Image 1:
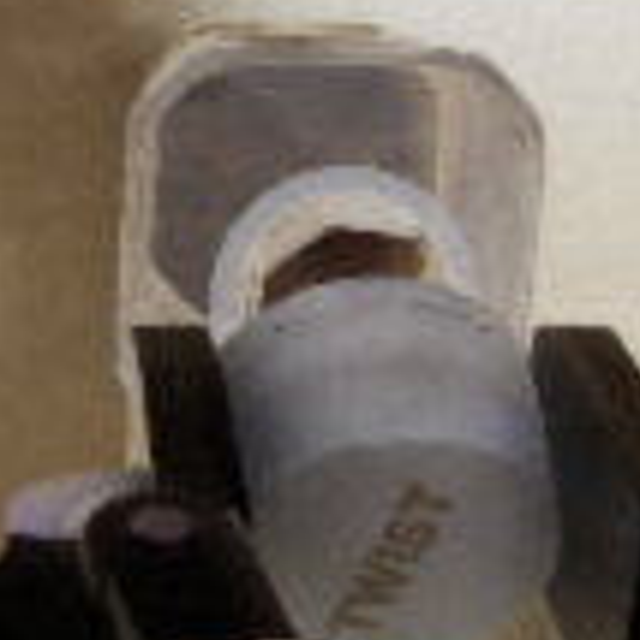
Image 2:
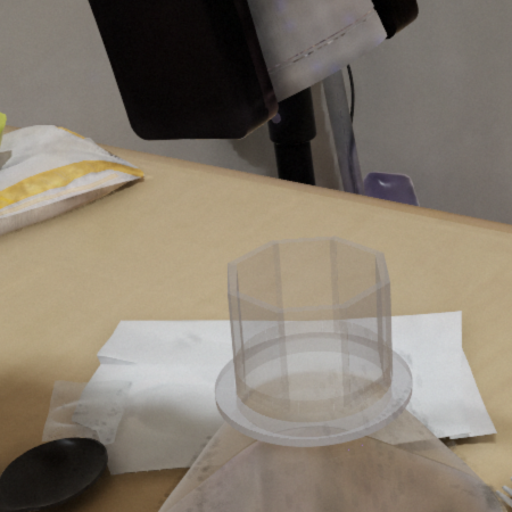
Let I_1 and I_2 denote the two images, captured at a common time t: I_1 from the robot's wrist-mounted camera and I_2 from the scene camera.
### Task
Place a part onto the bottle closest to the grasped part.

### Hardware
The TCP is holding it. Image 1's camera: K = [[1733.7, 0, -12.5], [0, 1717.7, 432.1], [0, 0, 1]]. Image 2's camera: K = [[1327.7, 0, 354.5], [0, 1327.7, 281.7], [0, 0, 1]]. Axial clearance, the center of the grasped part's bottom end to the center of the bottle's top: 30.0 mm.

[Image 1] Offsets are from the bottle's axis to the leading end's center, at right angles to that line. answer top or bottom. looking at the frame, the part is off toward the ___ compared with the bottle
bottom
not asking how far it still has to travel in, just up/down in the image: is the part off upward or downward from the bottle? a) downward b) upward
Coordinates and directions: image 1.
a
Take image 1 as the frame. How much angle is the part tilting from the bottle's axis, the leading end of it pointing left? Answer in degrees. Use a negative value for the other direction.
4.3
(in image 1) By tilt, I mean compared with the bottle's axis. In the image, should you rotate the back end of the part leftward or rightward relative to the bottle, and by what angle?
Leftward, 4.3°
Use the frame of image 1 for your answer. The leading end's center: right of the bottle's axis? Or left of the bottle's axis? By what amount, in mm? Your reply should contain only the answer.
2 mm left
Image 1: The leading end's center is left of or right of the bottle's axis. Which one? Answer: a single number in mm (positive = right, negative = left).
-2
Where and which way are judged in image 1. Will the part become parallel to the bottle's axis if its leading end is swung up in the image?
No
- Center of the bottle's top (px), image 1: (355, 327)
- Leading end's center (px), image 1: (360, 408)
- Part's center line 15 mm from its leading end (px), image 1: (382, 513)
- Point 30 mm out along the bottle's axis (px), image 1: (381, 385)
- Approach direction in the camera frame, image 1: [0.12, -0.25, 0.96]
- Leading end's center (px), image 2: (290, 83)
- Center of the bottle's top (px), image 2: (307, 272)
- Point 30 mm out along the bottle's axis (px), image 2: (296, 89)
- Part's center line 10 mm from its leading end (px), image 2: (258, 21)
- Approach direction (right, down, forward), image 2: [0.04, 0.89, 0.46]
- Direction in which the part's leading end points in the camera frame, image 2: [0.44, 0.86, 0.25]
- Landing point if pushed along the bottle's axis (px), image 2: (301, 264)
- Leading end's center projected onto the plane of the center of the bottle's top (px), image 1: (338, 347)
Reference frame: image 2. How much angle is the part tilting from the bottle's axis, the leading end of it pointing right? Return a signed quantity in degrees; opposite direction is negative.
23.4
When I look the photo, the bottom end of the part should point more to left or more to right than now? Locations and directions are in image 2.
left
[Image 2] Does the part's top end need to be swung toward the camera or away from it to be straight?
The top end needs to be swung toward the camera.
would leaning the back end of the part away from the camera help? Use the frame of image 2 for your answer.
no
